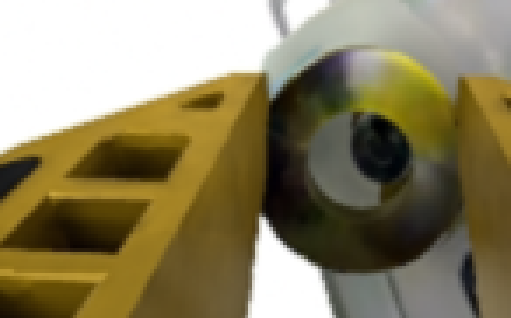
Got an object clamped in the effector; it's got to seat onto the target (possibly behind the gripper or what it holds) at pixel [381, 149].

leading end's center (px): (358, 152)
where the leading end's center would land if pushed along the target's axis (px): (360, 147)
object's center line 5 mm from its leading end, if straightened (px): (355, 158)
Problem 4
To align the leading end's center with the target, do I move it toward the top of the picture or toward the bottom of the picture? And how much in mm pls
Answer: down, 0.2 mm
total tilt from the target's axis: 12°
